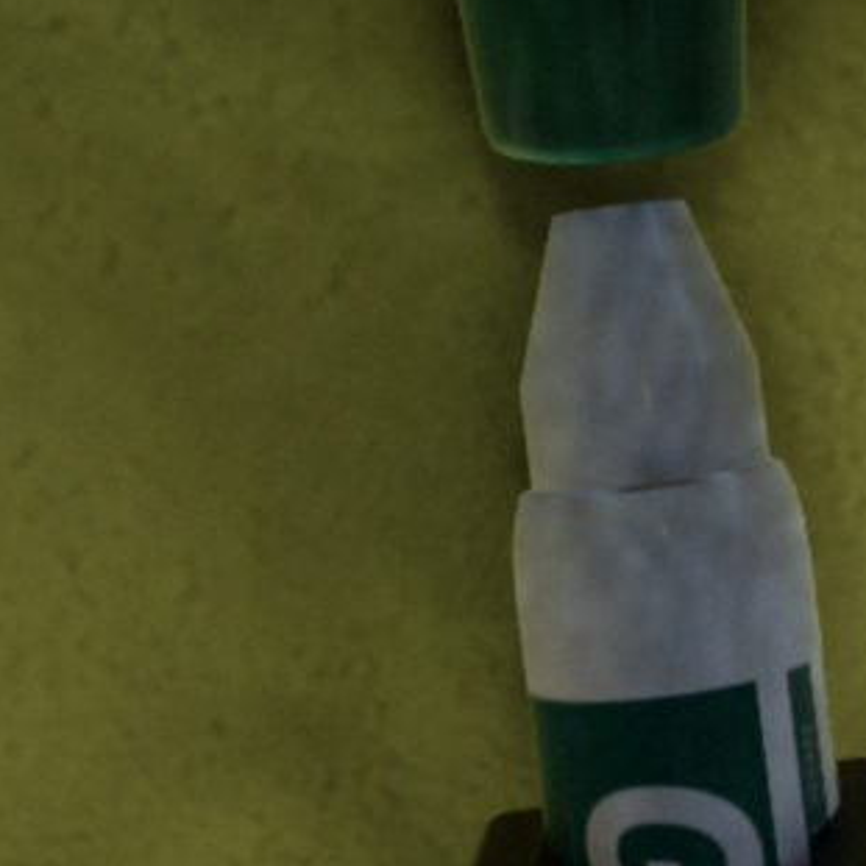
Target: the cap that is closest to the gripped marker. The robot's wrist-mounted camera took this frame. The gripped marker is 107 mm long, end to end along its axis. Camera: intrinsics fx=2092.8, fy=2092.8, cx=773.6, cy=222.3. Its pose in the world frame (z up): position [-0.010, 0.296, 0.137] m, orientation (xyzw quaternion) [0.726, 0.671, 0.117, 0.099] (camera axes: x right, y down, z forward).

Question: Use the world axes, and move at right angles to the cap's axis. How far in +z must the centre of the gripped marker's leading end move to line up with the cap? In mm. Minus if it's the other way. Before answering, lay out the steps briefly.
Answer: Move right ≈ 0.3 mm, along [0.00, 1.00, -0.06]
Move away from the camera ≈ 3.0 mm, along [-0.01, -0.06, -1.00]
z: 0.3 × -0.06 + 3.0 × -1.0 = -3.0 mm
Final answer: -3.0

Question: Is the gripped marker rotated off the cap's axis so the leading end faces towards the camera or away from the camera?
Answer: Away

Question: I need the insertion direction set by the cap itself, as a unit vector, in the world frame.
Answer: [-1.00, 0.00, 0.01]

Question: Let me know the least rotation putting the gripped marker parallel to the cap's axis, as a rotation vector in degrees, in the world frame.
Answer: [0, 19, -3]

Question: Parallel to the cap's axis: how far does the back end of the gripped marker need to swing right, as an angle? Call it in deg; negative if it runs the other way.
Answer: -1

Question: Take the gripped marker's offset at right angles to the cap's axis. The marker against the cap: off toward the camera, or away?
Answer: toward the camera

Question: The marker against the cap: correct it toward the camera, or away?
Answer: away

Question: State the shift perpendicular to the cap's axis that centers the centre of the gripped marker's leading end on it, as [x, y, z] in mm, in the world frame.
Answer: [0.0, 0.2, -3.0]

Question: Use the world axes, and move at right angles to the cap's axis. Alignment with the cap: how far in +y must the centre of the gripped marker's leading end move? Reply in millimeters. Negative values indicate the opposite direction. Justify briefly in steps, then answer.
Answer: Move right ≈ 0.3 mm, along [0.00, 1.00, -0.06]
Move away from the camera ≈ 3.0 mm, along [-0.01, -0.06, -1.00]
y: 0.3 × 1.0 + 3.0 × -0.06 = 0.1 mm
Final answer: 0.1
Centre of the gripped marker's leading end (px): (618, 208)
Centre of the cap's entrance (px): (616, 127)
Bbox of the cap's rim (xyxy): [497, 96, 735, 161]
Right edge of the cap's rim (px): (735, 115)
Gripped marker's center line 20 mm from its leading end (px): (659, 536)
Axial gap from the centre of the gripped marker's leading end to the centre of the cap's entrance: 4.2 mm
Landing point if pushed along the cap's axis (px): (611, 140)
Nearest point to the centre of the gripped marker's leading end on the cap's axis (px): (622, 193)
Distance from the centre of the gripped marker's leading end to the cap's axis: 3.0 mm
